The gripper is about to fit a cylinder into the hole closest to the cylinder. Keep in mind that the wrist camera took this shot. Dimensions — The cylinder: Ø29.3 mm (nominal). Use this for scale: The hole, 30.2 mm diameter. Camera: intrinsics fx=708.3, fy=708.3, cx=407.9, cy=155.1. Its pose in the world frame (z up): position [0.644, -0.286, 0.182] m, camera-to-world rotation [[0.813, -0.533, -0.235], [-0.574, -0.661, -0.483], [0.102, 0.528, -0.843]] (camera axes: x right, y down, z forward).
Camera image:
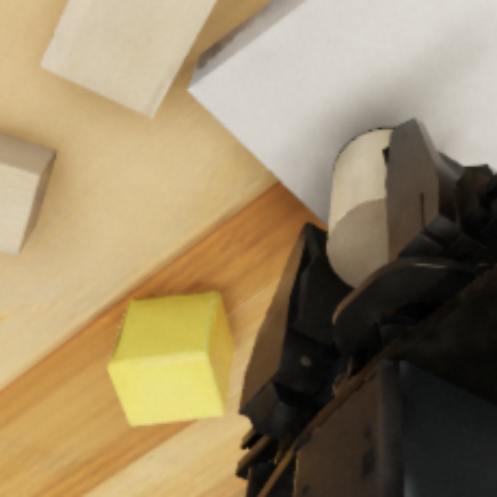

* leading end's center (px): [389, 176]
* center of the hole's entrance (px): [388, 175]
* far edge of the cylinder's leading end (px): [395, 221]
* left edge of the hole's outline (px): [332, 182]
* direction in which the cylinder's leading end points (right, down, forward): [-0.04, -0.52, 0.85]
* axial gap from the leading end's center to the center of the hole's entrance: 6 mm
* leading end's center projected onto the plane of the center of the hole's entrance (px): [387, 165]
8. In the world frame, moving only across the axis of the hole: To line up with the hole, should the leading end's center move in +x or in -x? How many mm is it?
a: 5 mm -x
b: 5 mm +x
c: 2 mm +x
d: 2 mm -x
d
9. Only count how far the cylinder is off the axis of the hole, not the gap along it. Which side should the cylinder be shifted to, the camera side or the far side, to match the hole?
The far side, 3 mm.
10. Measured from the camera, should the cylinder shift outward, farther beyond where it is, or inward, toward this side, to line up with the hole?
Outward
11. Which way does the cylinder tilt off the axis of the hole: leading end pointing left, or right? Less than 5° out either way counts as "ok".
ok
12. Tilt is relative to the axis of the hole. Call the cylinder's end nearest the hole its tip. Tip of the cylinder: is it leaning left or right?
Right.
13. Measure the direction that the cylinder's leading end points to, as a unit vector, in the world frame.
[0.05, -0.04, -1.00]
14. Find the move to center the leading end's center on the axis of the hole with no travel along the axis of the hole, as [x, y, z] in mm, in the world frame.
[-1.8, -2.6, 0.0]
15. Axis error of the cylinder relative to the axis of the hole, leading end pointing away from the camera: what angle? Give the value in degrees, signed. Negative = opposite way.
+1
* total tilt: 4°
